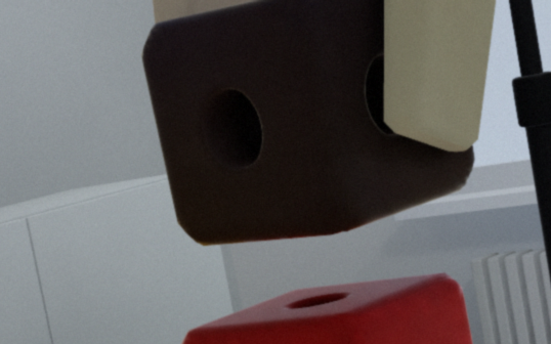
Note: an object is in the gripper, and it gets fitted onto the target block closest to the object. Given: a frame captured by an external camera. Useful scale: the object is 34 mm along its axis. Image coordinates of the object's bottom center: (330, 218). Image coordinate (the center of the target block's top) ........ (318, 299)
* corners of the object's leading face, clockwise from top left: (179, 250), (322, 202), (484, 185), (340, 237)
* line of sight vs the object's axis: 83°
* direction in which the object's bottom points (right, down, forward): [0.22, 0.96, 0.20]
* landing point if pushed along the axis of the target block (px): (344, 292)
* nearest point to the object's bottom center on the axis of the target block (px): (304, 224)
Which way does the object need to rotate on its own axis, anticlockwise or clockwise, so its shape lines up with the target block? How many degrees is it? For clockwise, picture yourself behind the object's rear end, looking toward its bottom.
8° anticlockwise
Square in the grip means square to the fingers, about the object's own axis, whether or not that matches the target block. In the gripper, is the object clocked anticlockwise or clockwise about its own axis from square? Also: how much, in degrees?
9° clockwise
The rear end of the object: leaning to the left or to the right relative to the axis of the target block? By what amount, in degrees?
1° left
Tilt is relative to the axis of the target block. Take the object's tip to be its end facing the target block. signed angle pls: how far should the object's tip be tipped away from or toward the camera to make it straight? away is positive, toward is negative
-2°
